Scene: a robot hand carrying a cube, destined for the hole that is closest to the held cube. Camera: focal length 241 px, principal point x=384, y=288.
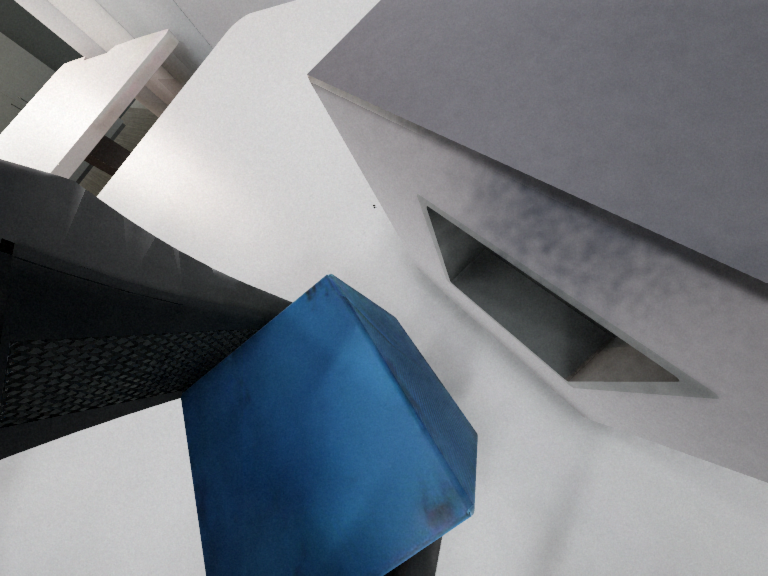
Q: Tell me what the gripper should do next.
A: Tilt the cube's tail end 6° toward the bottom of the picture, pivoting on its leading end. Shift the cube 5 mm toward the bottom of the picture and 3 mm further from the camera. Then push it straight in.
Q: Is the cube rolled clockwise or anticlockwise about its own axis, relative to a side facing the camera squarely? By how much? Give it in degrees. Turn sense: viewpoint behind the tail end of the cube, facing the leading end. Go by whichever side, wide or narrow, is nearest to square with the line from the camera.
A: anticlockwise, 9°
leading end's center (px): x=415, y=366
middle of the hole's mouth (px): x=506, y=306
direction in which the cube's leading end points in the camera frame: [0.78, -0.62, -0.09]
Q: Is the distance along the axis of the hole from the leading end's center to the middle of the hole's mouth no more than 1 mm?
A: no
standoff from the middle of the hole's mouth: 30 mm
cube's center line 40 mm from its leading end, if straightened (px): x=313, y=463
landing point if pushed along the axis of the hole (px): x=494, y=291
